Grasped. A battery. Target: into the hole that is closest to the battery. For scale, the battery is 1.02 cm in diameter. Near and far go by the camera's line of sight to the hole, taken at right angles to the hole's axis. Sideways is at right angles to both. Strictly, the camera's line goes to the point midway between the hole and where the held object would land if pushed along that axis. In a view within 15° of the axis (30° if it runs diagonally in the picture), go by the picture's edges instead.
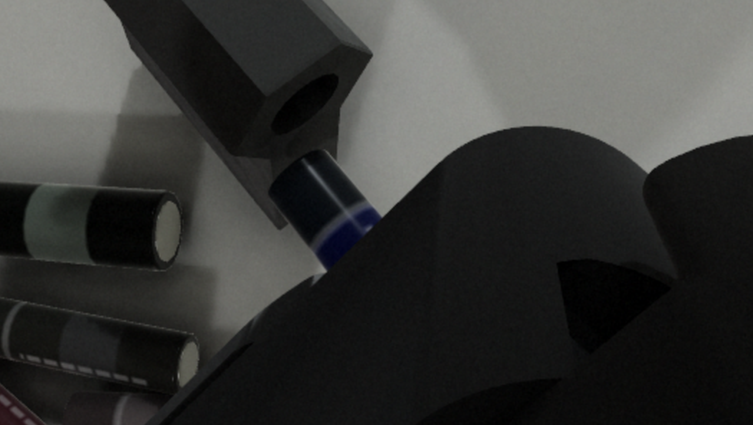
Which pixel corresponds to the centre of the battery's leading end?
(291, 167)
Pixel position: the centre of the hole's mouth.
(305, 104)
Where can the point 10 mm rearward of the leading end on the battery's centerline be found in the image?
(337, 222)
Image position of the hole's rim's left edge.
(271, 133)
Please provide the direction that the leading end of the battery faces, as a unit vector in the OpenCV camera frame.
[-0.58, -0.70, 0.42]
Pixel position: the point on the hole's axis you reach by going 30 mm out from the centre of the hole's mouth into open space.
(460, 279)
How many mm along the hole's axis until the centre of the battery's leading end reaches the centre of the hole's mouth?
3 mm
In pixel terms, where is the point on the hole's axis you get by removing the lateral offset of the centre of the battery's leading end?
(319, 121)
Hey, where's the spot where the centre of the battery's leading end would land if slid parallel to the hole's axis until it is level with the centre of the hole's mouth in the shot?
(278, 151)
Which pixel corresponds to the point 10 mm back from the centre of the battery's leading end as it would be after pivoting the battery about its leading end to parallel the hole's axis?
(338, 221)
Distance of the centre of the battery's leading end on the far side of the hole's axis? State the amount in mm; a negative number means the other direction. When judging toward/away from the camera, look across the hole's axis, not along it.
7
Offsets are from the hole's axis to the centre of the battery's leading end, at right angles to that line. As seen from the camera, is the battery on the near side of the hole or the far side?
far
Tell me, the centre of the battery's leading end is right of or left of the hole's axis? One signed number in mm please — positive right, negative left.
-7
